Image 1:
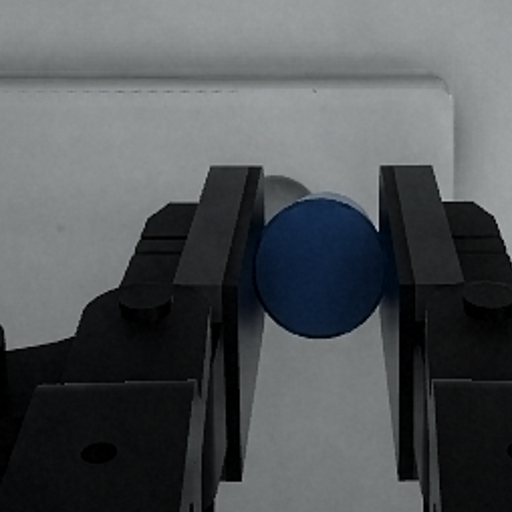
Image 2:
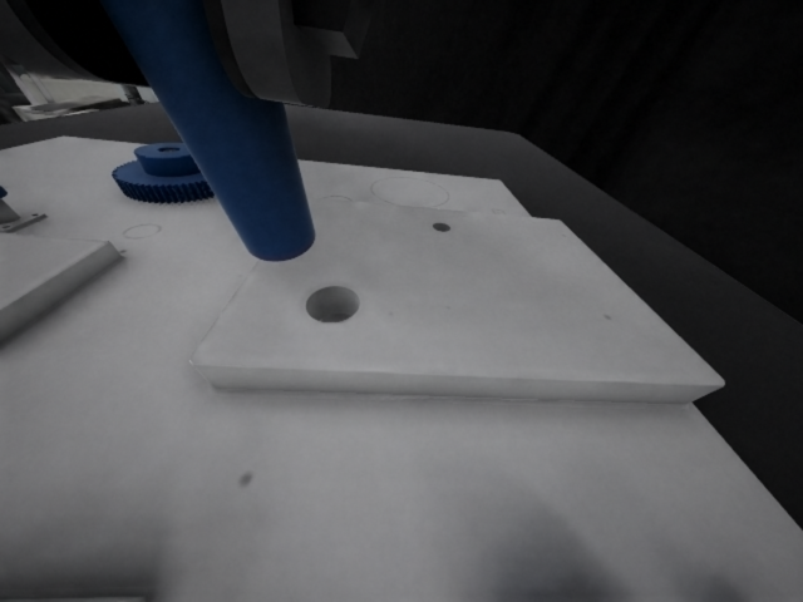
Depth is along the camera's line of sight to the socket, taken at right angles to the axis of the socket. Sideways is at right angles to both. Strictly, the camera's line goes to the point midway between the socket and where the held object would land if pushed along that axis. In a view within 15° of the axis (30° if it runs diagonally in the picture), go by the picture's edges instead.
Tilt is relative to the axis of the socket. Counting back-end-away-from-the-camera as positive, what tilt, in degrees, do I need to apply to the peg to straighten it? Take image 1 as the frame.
13 degrees

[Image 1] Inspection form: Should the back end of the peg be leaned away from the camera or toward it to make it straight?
The back end should be leaned 13° away from the camera.

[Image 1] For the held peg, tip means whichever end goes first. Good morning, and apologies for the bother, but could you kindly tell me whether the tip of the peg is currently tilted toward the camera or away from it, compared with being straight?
Away

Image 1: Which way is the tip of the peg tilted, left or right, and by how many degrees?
Right, 2 degrees

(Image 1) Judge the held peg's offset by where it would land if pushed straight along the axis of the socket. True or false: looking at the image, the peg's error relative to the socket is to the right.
True

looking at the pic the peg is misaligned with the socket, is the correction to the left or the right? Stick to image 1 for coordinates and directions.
to the left

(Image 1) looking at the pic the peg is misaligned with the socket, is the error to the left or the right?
to the right

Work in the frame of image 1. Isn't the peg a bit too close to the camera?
Yes
